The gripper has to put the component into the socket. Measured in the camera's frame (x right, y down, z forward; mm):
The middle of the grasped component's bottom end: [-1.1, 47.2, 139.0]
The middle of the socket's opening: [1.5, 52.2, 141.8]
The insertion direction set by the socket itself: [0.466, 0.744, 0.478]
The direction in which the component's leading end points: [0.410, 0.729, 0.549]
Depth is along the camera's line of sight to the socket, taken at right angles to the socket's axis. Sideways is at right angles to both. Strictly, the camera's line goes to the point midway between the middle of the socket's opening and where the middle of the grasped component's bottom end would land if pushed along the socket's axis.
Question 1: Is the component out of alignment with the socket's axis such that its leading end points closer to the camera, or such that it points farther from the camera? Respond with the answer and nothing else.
farther

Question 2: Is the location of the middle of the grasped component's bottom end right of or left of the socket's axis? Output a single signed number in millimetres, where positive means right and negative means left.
0.5

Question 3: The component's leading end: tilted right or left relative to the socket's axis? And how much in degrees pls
left, 1.1°

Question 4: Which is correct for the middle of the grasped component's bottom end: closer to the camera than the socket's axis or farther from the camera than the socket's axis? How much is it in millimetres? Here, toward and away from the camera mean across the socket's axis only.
farther, 0.1 mm
